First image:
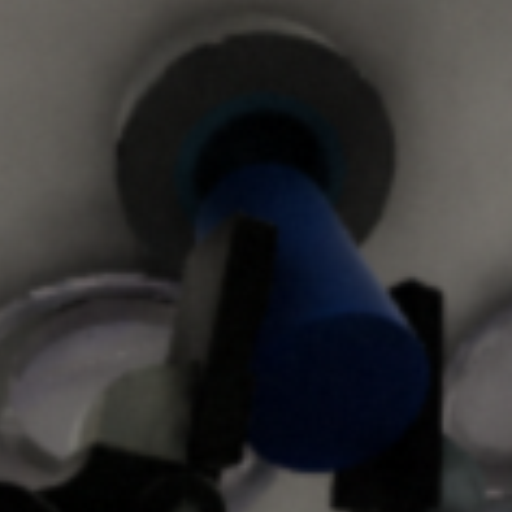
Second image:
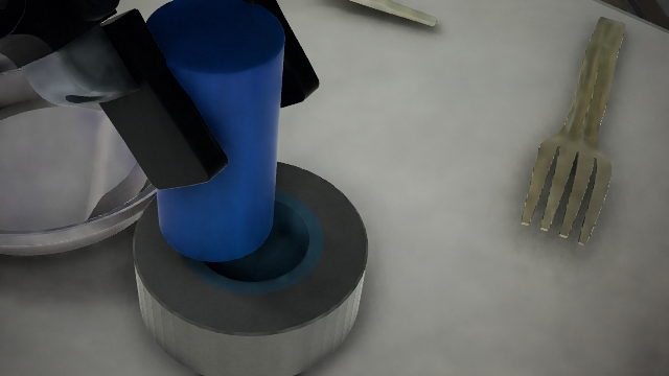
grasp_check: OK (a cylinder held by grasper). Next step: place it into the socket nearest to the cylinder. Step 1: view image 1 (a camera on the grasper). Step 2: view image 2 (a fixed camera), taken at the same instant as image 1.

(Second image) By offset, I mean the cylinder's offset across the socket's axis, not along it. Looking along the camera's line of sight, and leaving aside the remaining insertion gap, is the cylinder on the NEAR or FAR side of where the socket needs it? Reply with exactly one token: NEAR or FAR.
FAR
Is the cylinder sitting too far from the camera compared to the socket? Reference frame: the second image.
Yes
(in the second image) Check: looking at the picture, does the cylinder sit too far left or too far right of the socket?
Too far left
